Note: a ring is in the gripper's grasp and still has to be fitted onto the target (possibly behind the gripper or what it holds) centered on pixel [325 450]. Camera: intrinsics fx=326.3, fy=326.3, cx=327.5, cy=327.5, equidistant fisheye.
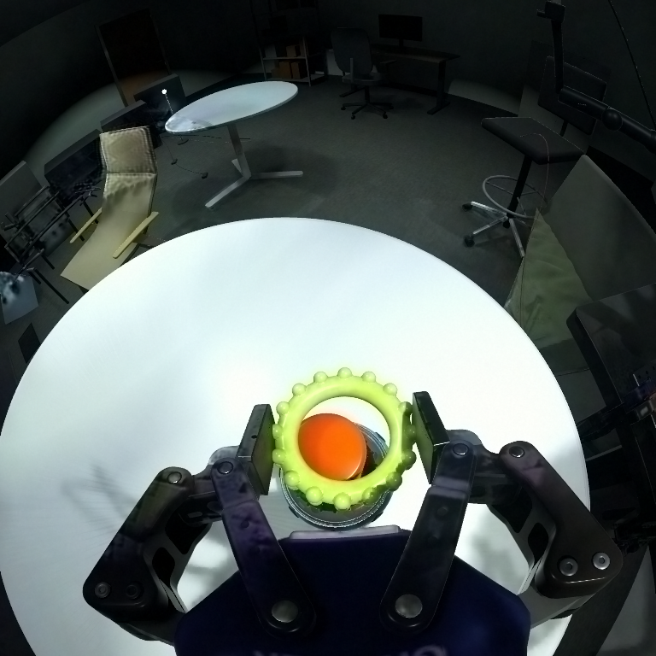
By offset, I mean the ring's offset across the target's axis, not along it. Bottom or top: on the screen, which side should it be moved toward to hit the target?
bottom

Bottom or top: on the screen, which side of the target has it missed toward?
top

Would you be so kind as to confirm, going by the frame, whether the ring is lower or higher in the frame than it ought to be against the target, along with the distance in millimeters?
Higher, 2.9 mm

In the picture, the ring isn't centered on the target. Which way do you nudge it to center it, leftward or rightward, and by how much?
Leftward, 9.6 mm

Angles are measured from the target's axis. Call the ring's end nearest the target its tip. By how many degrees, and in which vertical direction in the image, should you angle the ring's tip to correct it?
5° up

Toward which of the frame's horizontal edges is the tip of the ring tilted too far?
Toward the bottom edge
